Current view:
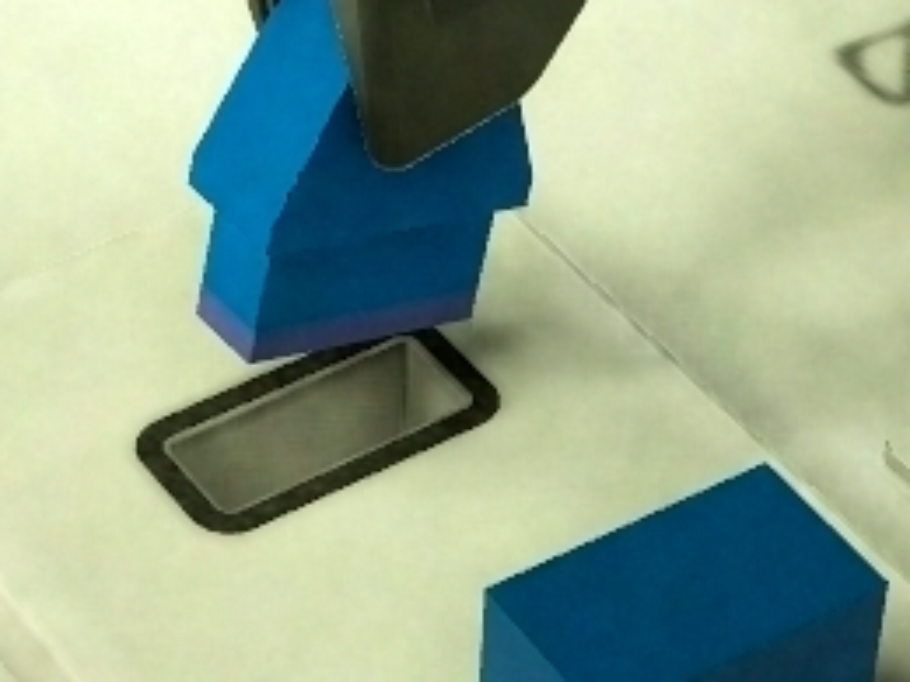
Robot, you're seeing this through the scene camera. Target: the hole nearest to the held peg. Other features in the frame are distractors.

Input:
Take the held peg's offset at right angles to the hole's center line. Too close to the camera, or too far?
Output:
Too far.
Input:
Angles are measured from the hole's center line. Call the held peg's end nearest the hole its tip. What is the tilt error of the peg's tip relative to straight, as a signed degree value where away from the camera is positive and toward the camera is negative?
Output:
-11°
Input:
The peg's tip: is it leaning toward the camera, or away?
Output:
toward
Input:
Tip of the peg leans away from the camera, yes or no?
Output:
No
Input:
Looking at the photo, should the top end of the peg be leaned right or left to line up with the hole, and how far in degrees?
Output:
Left, 8°
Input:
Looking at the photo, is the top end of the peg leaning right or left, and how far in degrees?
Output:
Right, 8°
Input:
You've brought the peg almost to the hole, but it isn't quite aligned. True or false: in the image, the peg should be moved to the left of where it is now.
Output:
True
